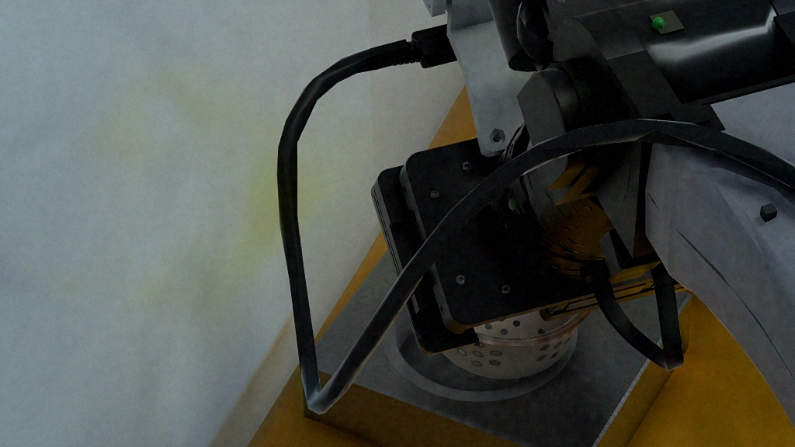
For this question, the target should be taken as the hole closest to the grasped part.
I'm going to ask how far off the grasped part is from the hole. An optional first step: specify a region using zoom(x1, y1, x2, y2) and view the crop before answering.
zoom(340, 57, 730, 447)
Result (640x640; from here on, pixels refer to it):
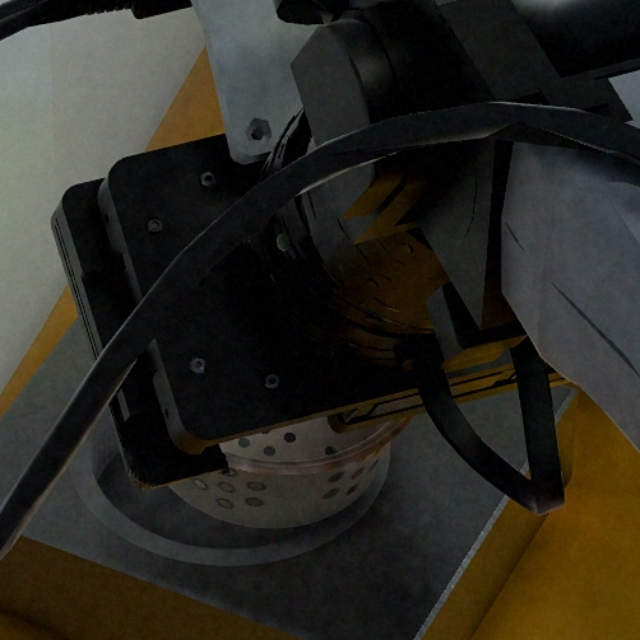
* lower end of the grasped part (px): [264, 430]
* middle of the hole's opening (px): [228, 447]
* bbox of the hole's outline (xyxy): [88, 351, 367, 549]
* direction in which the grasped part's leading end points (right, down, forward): [-0.05, 0.60, 0.80]
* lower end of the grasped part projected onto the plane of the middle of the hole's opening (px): [264, 445]
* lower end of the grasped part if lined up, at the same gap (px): [228, 432]
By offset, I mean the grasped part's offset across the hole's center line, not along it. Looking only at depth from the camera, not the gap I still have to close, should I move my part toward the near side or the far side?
Toward the near side.
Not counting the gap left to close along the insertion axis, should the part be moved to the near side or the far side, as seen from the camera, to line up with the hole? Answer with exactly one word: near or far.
near
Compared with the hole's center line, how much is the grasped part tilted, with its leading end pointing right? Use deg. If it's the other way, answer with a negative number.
-4
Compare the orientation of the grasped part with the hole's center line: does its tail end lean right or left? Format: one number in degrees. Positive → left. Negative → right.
-4
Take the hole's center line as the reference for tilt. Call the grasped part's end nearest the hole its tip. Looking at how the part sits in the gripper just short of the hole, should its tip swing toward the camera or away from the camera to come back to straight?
Its tip should swing 9° toward the camera.
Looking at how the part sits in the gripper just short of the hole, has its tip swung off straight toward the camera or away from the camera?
Its tip has swung 9° away from the camera.
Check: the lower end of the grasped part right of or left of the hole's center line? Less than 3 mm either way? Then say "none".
right
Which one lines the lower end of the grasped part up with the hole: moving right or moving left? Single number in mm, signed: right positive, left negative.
-8.7
